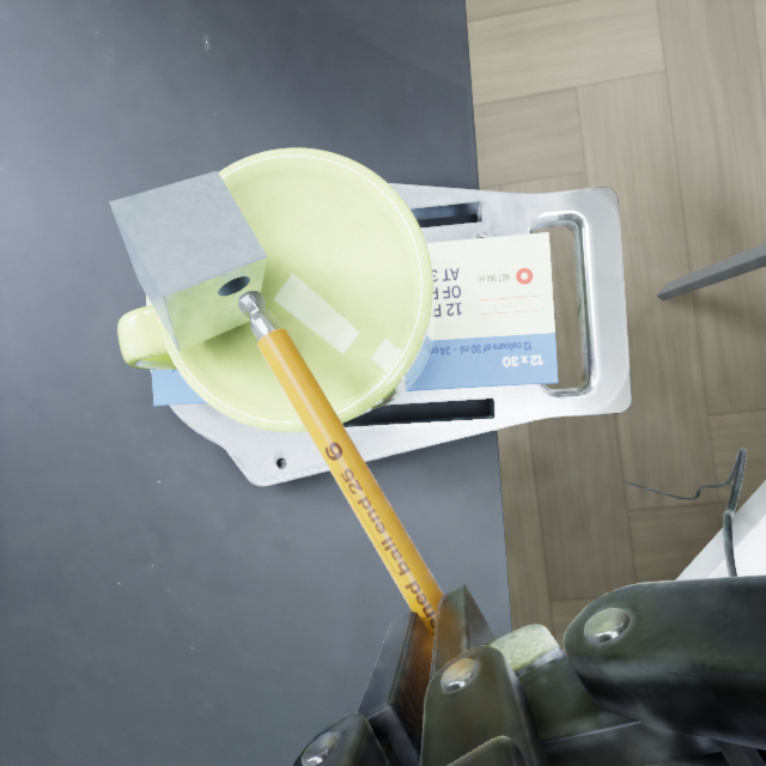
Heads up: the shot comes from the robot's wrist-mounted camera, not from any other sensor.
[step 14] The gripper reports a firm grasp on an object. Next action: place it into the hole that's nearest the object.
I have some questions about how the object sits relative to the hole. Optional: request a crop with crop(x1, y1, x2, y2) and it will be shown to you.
crop(210, 220, 360, 370)
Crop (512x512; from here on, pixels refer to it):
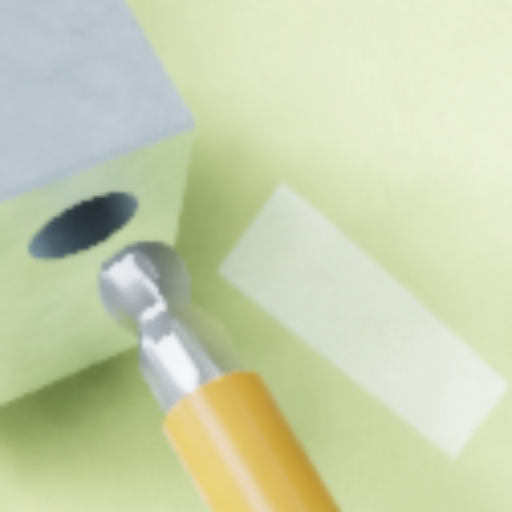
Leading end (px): (129,259)
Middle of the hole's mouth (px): (84,226)
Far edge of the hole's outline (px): (95,245)
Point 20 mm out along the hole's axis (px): (228,476)
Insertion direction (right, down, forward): [-0.51, -0.86, 0.05]
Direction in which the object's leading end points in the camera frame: [-0.52, -0.85, 0.13]
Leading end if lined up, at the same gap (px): (108,268)
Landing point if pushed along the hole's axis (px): (105,217)
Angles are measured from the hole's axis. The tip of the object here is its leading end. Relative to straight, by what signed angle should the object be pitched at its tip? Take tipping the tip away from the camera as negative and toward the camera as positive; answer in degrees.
+5°
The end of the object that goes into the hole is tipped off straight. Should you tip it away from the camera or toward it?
toward
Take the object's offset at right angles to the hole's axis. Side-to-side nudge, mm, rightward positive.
-1.5 mm
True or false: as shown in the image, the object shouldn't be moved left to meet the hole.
False
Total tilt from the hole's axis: 5 degrees
